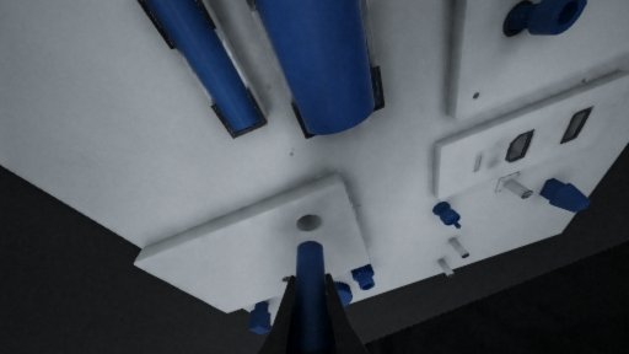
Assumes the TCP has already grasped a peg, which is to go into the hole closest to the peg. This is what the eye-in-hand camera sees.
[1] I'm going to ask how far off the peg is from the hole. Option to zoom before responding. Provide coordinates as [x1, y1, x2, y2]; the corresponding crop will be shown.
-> [200, 164, 390, 354]
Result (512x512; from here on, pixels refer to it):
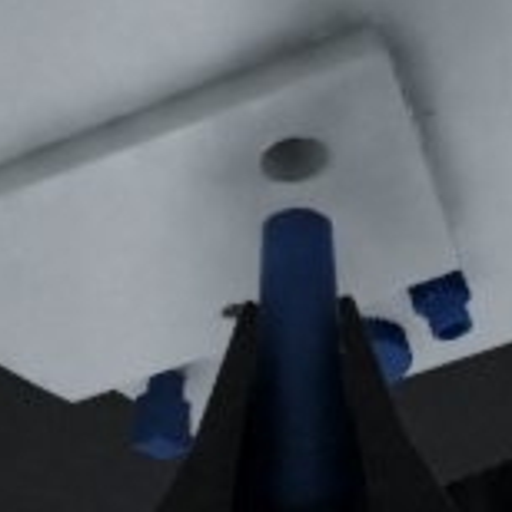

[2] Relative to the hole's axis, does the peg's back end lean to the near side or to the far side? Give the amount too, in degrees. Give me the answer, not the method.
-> 2° to the near side

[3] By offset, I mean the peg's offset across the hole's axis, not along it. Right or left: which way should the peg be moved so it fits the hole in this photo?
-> right

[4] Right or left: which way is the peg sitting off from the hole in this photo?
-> left

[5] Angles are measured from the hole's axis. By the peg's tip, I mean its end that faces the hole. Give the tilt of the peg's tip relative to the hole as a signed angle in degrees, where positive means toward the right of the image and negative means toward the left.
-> +7°

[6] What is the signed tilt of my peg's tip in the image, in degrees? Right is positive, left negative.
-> 7°

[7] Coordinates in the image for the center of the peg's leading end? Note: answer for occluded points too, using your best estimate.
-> (297, 228)

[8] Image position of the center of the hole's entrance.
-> (293, 161)

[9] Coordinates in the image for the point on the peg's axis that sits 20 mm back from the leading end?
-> (299, 318)

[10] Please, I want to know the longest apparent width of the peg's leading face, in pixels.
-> 71

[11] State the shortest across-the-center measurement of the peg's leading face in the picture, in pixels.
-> 43

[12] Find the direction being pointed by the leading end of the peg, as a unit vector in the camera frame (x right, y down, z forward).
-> [-0.04, -0.57, 0.82]

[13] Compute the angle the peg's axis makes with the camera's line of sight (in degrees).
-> 55

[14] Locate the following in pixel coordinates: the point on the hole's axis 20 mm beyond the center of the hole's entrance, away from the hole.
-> (306, 229)

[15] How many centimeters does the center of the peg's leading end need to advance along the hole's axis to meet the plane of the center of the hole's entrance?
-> 1.97 cm

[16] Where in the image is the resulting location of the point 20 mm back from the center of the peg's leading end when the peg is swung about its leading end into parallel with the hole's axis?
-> (311, 317)

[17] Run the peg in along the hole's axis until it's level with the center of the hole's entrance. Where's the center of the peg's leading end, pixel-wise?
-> (286, 161)
